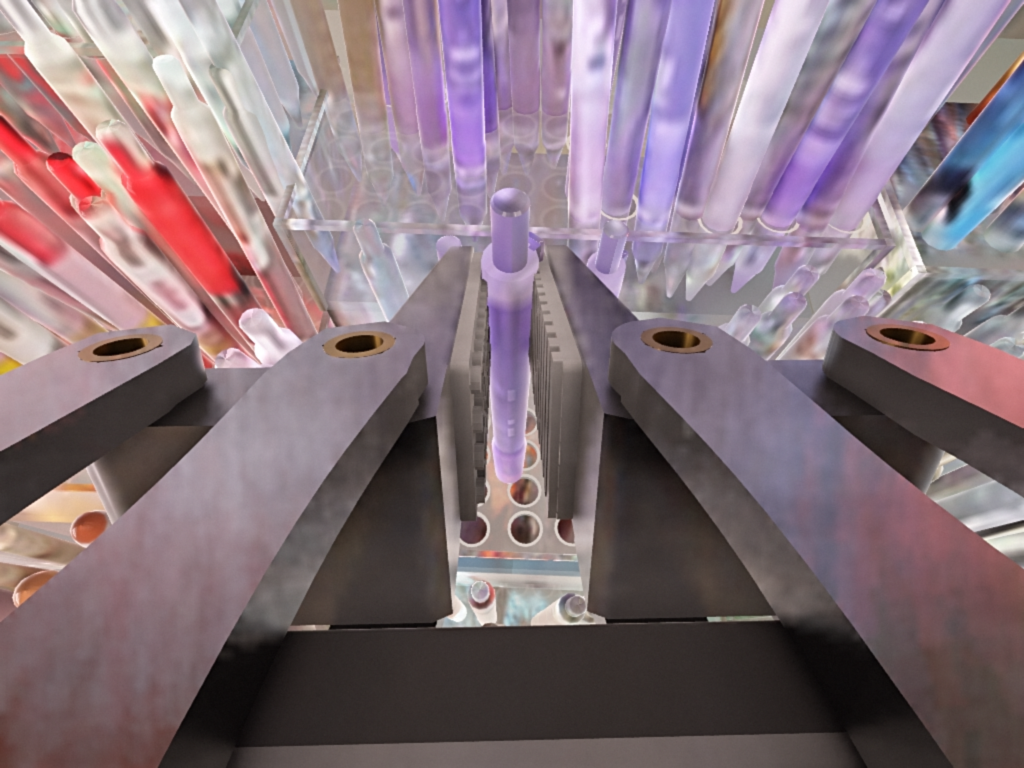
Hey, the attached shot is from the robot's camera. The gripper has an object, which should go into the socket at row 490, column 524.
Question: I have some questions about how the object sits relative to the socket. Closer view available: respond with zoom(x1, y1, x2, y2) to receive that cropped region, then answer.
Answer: zoom(460, 420, 560, 520)
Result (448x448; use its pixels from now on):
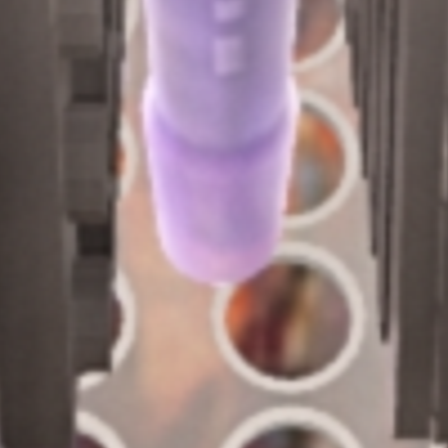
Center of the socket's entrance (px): [288, 315]
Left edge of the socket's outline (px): [224, 310]
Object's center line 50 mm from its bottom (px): [220, 75]
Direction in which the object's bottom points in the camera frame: [-0.01, 0.46, 0.89]
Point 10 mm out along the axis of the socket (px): [292, 284]
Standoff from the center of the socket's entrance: 2 mm
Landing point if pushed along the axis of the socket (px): [219, 284]

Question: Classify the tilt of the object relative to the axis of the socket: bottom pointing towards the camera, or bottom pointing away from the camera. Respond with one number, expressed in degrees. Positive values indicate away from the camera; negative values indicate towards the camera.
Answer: 0

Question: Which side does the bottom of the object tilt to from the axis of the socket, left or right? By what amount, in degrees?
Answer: 0 degrees

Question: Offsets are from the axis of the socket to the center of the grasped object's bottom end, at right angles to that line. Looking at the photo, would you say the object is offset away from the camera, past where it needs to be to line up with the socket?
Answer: Yes

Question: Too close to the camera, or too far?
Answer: Too far.
